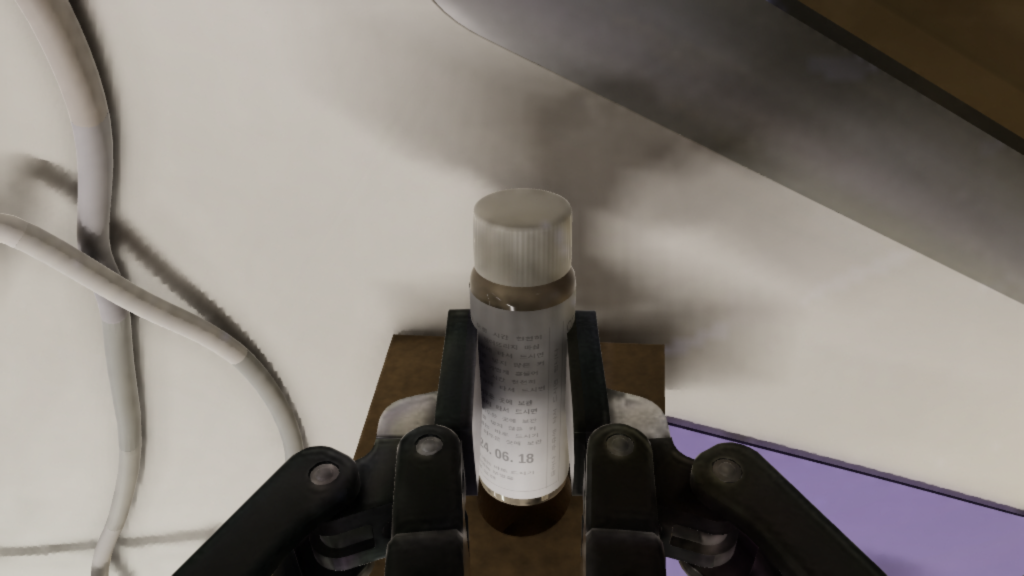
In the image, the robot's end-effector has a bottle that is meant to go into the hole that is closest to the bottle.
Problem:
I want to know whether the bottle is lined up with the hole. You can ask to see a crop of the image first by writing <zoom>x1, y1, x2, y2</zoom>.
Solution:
<zoom>350, 140, 770, 560</zoom>
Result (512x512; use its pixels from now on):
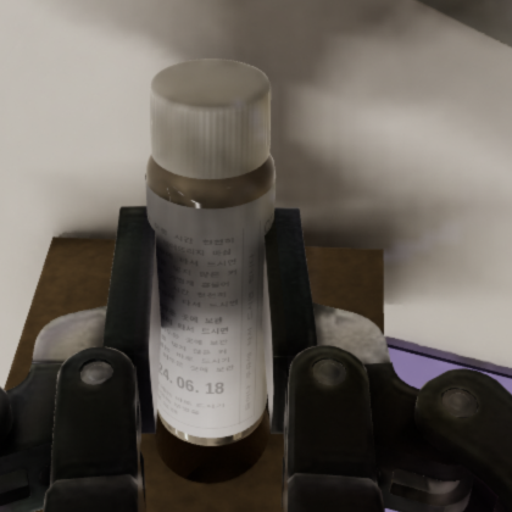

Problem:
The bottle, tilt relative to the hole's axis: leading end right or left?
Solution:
Left

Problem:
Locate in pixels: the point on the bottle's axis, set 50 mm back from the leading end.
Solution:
[210, 215]

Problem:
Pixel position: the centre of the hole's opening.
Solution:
[211, 428]

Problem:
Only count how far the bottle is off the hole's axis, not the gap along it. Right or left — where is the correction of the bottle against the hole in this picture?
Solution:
Left

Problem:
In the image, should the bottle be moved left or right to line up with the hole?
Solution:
Left

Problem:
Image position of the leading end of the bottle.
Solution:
[211, 408]

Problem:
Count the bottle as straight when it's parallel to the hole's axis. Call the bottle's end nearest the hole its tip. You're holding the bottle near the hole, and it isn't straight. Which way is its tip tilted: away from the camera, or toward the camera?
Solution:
toward

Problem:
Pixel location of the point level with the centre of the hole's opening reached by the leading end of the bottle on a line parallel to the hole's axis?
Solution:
[213, 420]

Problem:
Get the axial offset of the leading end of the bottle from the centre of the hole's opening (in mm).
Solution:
5.0 mm

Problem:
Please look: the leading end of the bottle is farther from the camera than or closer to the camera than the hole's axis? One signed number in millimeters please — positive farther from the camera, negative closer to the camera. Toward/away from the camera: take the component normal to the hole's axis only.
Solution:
1.8

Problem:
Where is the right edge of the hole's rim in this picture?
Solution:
[268, 416]
